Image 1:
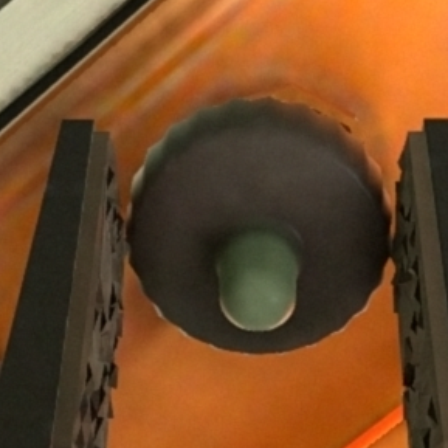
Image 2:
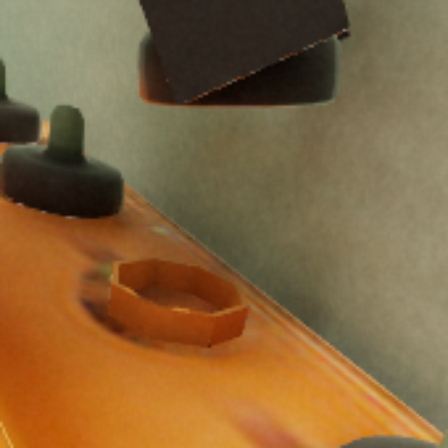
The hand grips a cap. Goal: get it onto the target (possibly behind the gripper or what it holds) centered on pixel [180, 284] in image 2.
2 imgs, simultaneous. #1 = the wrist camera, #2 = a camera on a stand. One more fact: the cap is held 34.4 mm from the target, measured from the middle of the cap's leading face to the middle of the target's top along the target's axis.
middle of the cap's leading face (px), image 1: (258, 213)
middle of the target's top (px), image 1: (284, 180)
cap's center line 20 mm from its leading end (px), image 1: (257, 290)
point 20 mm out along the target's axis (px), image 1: (286, 211)
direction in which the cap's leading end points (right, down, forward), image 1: [0.06, -0.40, 0.91]
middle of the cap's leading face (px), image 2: (238, 101)
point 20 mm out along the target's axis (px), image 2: (199, 183)
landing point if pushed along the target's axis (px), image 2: (200, 282)
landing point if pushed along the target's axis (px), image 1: (259, 159)
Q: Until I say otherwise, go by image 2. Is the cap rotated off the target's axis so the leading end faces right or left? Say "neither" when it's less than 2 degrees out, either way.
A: right
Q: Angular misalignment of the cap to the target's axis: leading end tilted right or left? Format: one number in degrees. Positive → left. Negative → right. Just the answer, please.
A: -13.1
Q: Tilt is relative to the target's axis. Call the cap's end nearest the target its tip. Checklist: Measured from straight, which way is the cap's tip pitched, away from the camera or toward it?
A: The tip is pitched 2.1° toward the camera.
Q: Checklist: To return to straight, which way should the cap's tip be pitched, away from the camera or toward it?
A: The tip should be pitched 2.1° away from the camera.
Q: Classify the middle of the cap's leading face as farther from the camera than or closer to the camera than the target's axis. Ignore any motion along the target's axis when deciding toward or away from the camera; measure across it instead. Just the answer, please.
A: farther
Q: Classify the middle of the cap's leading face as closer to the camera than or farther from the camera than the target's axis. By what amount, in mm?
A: farther, 3.5 mm
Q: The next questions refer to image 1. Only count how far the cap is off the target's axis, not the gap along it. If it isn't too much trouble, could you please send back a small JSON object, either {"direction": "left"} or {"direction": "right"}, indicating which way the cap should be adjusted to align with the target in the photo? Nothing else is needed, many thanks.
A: {"direction": "right"}
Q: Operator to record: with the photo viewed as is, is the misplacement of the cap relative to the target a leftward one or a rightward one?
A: Leftward
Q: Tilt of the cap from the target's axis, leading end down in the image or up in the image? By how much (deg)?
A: up, 13.3 degrees
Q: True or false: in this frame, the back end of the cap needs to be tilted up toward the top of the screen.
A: True
